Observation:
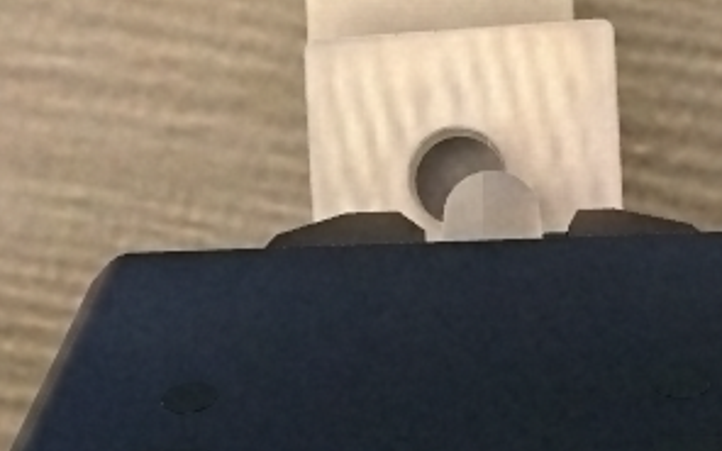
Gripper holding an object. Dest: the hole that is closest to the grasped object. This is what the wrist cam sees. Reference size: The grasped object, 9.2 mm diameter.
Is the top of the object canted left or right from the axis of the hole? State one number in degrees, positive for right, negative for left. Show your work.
Leading end at (491, 214)
10 mm back along its center line: (491, 254)
If it were straight, that would be at (491, 212)
The difference has a component of 0.4 px right
At about 11.14 px/mm, that's 0.4 / 11.14 = 0.0 mm
Its top leans asin(0.0 / 10) = 0° that way
Answer: 0

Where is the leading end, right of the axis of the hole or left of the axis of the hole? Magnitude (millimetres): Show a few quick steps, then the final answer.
Leading end at (491, 214), hole at (457, 176)
Gap along the axis ≈ 3.5 mm
Pushed straight in, it lands at (492, 215)
Its miss has a component of 34.5 px right
Scale that way ≈ 10.25 px/mm
Offset = 34.5 / 10.25 = 3.4 mm
Answer: Right, 3.4 mm

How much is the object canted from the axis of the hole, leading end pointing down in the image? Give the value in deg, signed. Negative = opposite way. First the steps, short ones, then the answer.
Leading end at (491, 214)
10 mm back along its center line: (491, 254)
If it were straight, that would be at (491, 212)
The difference has a component of 41.5 px down in the image
At about 11.12 px/mm, that's 41.5 / 11.12 = 3.7 mm
Its top leans asin(3.7 / 10) = 22° that way, so its leading end points up in the image
Answer: -22

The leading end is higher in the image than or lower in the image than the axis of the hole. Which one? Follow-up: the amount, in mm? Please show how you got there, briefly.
Leading end at (491, 214), hole at (457, 176)
Gap along the axis ≈ 3.5 mm
Pushed straight in, it lands at (492, 215)
Its miss has a component of 38.7 px down in the image
Scale that way ≈ 10.23 px/mm
Offset = 38.7 / 10.23 = 3.8 mm
Answer: Lower, 3.8 mm
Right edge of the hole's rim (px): (507, 176)
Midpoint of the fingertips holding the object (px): (490, 323)
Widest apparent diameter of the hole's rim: 99 px
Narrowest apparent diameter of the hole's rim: 97 px
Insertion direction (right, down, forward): [0.06, 0.00, 1.00]
